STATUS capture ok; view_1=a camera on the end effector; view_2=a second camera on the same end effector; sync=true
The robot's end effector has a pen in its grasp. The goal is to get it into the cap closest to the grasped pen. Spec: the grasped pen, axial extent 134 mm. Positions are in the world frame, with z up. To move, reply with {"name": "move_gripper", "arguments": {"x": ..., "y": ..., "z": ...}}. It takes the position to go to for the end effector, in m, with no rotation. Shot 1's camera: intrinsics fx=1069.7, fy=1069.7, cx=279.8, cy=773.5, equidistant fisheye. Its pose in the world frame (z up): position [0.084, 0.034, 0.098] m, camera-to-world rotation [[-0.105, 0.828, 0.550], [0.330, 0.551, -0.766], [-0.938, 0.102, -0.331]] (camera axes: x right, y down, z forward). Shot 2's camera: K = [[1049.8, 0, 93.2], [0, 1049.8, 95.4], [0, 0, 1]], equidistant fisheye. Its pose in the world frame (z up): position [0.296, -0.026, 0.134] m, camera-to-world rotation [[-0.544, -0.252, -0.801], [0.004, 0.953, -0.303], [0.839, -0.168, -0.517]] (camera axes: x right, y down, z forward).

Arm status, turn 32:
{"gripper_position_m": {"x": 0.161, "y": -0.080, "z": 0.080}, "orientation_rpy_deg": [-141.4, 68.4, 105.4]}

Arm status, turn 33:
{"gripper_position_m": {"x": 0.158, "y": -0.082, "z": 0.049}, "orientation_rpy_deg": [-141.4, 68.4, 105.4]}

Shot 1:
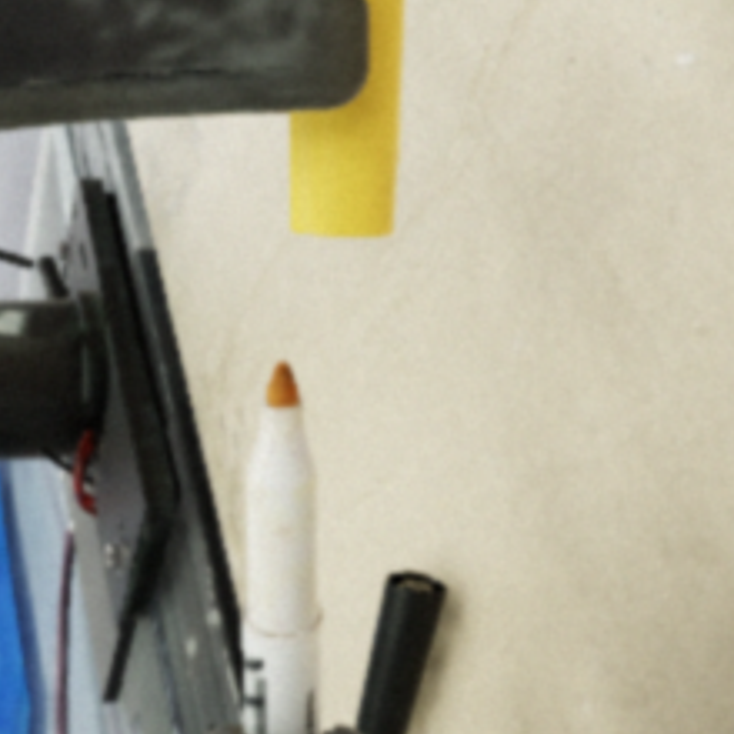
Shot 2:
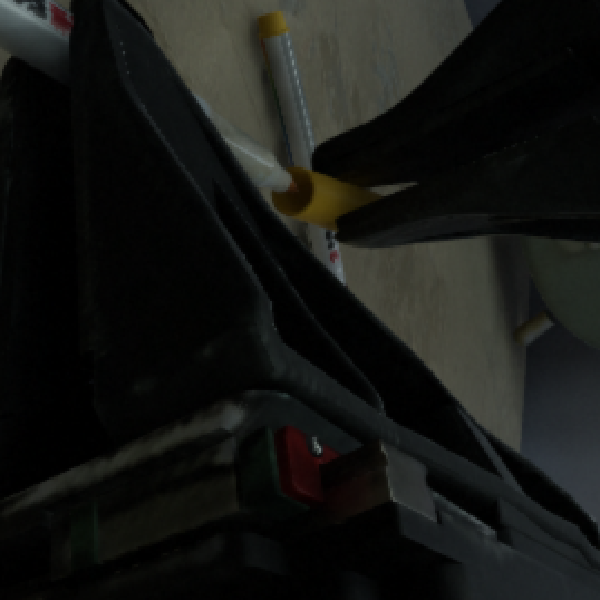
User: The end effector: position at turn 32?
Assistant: {"x": 0.161, "y": -0.080, "z": 0.080}

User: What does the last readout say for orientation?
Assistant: [-141.4, 68.4, 105.4]

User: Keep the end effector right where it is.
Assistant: {"name": "move_gripper", "arguments": {"x": 0.158, "y": -0.082, "z": 0.049}}
